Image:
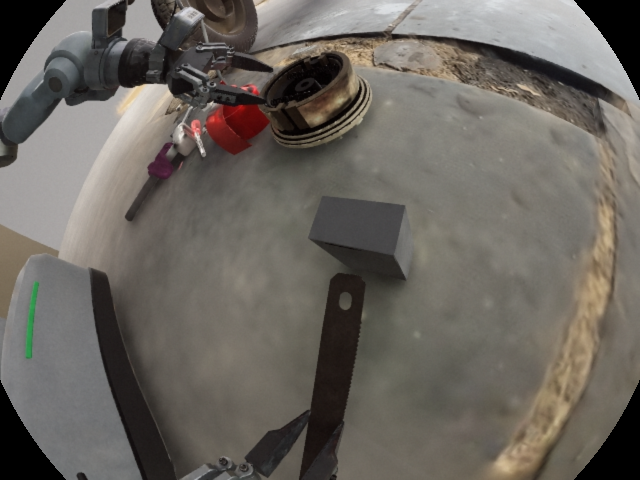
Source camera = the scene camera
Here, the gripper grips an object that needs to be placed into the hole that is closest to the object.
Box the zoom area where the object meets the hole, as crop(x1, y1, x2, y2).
crop(230, 230, 430, 430)
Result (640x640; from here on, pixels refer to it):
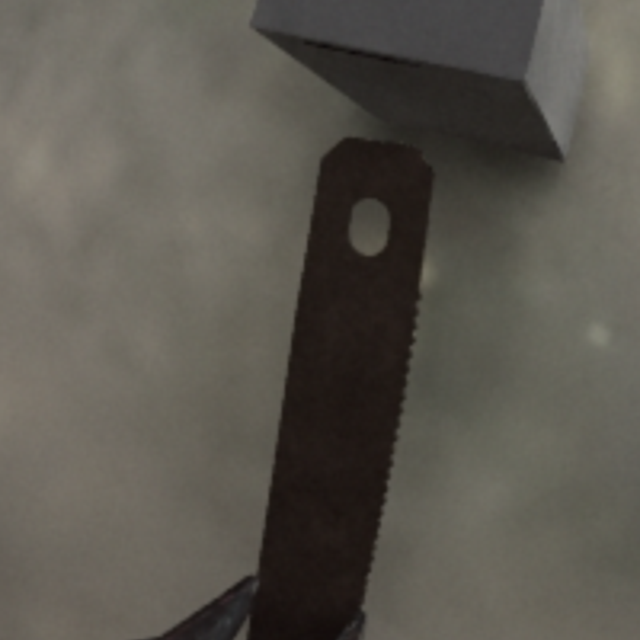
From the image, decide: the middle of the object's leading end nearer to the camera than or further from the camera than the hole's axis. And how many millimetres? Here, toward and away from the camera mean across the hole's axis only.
Unclear from this view: probably between 3.0 mm further and 15.0 mm further. A closer look or another angle would help.
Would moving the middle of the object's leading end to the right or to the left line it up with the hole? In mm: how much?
Left, 8.9 mm
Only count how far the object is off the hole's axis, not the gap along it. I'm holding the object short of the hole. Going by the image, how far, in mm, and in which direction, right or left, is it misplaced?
8.9 mm, right
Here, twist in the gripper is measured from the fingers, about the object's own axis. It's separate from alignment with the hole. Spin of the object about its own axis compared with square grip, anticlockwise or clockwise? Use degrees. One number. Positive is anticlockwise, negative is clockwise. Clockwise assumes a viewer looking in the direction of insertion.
-3
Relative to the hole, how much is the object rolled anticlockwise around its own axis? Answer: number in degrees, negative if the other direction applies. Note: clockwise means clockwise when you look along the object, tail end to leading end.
-4
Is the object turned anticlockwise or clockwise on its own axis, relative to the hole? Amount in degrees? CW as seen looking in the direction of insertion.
Clockwise, 4°
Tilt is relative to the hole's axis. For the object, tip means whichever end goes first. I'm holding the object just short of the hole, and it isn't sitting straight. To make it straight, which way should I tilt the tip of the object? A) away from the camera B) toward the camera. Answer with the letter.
A
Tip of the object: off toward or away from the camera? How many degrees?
Toward, 8°
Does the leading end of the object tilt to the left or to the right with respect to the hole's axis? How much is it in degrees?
Left, 10°
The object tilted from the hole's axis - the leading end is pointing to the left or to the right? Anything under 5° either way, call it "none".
Left
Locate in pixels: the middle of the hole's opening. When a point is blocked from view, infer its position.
(358, 53)
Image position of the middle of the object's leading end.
(380, 140)
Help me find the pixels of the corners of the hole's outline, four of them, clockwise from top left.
(299, 39), (417, 63), (421, 67), (304, 44)
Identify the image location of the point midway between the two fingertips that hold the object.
(310, 597)
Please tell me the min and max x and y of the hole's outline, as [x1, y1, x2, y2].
[299, 39, 421, 67]
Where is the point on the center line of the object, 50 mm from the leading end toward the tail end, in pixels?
(345, 385)
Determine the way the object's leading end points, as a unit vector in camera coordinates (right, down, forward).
[0.13, -0.99, 0.10]
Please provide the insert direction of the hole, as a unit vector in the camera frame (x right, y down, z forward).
[0.31, -0.93, 0.21]
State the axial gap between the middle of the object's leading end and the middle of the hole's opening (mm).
13.8 mm
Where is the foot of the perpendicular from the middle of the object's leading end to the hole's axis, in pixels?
(337, 123)
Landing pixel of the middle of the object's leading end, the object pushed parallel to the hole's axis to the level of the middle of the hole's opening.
(400, 73)
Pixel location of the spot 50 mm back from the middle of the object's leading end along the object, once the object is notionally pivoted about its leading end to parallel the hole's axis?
(302, 385)
